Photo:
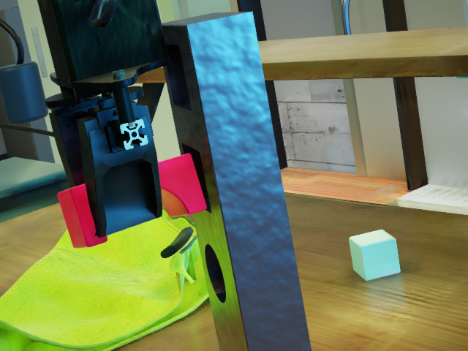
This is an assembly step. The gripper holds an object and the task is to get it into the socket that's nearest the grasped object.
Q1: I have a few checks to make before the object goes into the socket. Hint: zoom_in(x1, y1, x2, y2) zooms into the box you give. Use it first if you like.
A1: zoom_in(10, 70, 250, 310)
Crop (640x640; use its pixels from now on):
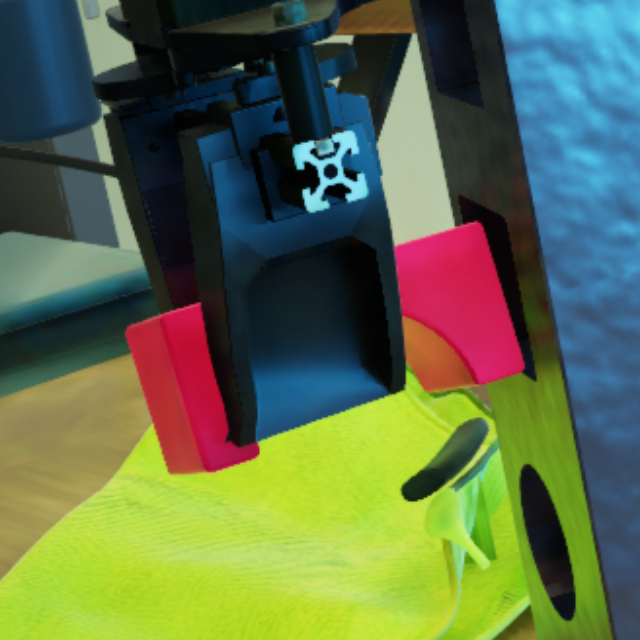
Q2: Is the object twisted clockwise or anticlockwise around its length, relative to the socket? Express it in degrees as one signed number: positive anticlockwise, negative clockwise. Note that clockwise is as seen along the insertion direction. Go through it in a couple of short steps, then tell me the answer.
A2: Across its leading end, its midline runs from (454, 228) to (498, 375)
Matched to the socket, that would run from (460, 228) to (492, 374)
So it's rolled about 13° anticlockwise
So: 13
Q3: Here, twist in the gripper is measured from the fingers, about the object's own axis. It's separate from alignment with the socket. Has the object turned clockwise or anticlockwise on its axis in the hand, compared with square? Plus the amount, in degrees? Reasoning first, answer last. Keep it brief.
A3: Across its leading end, its midline runs from (454, 228) to (498, 375)
Square in the fingers, that would run from (460, 229) to (492, 374)
So it's rolled about 13° anticlockwise
So: 13° anticlockwise
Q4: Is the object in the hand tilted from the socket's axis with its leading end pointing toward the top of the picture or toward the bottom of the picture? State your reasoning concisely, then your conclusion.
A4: Leading end at (476, 302)
50 mm back along its center line: (212, 384)
If it were straight, that would be at (202, 371)
The difference has a component of 14.3 px toward the bottom of the picture
At about 5.84 px/mm, that's 14.3 / 5.84 = 2.4 mm
Its tail end leans asin(2.4 / 50) = 3° that way, so its leading end points toward the top of the picture
So: Up
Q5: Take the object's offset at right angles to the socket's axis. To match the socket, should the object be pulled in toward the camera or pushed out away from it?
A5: Pulled in
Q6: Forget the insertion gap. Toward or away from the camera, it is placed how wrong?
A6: Too far away from the camera
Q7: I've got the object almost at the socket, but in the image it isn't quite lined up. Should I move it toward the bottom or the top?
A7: top
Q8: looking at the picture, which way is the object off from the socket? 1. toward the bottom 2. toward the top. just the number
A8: 1
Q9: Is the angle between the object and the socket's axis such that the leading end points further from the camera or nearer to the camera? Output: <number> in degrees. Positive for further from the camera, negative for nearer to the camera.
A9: 7
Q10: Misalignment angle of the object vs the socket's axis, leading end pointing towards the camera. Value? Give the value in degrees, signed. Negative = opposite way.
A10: -7
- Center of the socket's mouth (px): (496, 286)
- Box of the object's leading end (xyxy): [428, 219, 527, 379]
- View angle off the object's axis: 70°
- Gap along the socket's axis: 3.4 mm
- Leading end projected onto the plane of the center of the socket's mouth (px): (494, 297)
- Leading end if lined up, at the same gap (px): (478, 291)
